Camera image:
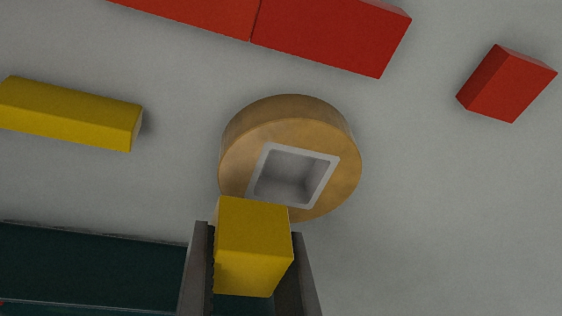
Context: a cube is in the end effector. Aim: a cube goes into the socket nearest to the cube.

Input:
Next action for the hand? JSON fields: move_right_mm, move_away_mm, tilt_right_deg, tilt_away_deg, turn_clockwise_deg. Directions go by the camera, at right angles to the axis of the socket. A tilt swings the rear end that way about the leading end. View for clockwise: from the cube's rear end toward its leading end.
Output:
{"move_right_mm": 22.4, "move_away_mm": 4.2, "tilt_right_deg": -1, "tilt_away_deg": -1, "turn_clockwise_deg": 0}
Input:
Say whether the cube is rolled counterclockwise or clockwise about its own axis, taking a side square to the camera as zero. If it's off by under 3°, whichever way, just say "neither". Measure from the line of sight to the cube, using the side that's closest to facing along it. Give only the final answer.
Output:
clockwise
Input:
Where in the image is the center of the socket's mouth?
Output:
(290, 178)
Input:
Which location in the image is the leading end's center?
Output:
(245, 220)
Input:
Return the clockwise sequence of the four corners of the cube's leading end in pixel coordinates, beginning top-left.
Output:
(219, 192), (287, 203), (266, 244), (205, 236)
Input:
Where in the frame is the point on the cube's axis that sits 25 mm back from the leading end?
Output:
(246, 273)
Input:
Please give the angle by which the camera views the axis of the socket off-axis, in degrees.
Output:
45°
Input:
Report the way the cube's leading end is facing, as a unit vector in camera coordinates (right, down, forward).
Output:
[-0.09, -0.66, 0.74]
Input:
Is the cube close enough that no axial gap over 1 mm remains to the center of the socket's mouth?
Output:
no
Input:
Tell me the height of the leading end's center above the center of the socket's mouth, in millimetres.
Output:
28.3 mm
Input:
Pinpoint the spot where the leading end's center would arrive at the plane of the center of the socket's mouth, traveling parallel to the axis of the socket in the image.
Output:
(245, 175)
